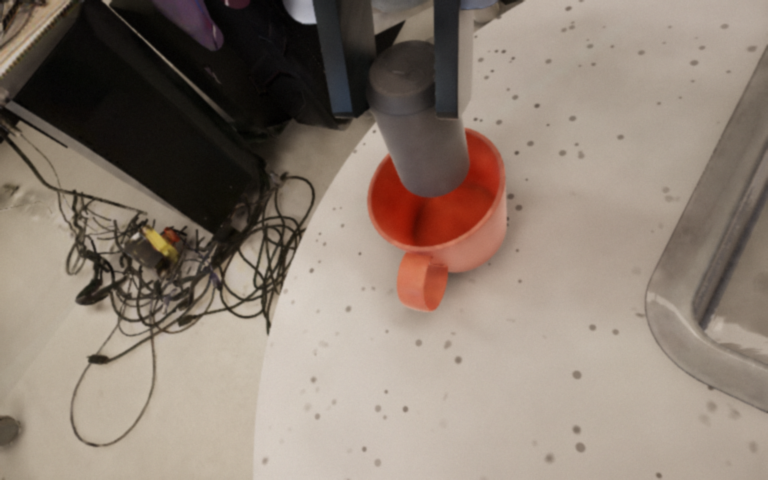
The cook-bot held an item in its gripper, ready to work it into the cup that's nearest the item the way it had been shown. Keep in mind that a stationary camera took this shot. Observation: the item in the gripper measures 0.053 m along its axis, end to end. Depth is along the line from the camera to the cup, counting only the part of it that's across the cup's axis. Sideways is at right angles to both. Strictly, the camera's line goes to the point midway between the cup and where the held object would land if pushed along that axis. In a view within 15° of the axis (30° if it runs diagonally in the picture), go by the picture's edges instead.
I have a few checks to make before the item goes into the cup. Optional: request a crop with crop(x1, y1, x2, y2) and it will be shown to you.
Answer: crop(340, 0, 660, 320)
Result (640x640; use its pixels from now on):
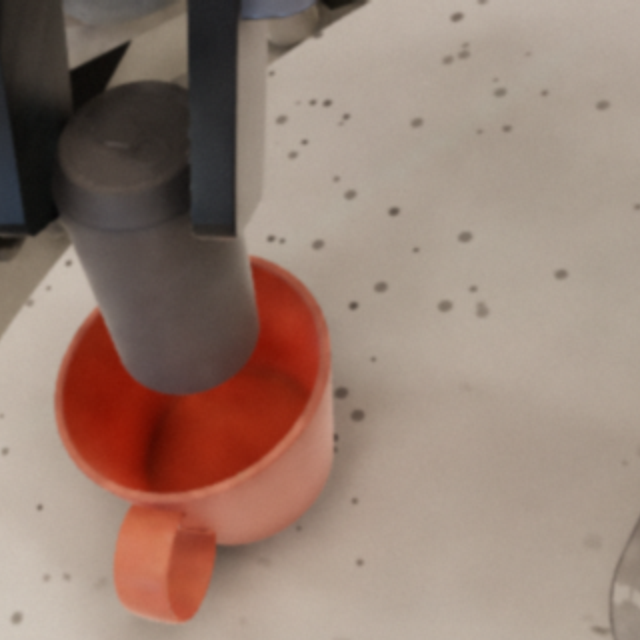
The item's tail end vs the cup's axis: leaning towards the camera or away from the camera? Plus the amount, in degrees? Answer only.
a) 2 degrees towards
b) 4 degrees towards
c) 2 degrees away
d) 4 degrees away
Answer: b
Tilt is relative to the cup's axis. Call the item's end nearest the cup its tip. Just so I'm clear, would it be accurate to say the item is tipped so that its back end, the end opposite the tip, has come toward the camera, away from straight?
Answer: Yes
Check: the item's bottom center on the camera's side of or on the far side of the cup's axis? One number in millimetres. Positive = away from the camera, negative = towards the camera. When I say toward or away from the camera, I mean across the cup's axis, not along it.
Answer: 3.2
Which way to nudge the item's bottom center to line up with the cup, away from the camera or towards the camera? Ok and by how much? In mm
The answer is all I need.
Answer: Towards, 3.2 mm
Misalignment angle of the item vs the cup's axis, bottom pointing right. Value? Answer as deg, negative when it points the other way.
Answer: -8
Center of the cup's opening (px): (183, 369)
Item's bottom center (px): (188, 338)
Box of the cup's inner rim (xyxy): [62, 258, 319, 492]
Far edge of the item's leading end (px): (160, 291)
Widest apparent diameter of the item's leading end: 139 px
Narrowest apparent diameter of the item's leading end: 113 px
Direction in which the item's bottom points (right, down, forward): [0.26, 0.42, 0.87]
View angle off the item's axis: 35 degrees
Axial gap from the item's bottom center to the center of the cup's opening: 3.3 mm
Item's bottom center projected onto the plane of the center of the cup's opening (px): (194, 347)
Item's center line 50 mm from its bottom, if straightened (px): (86, 162)
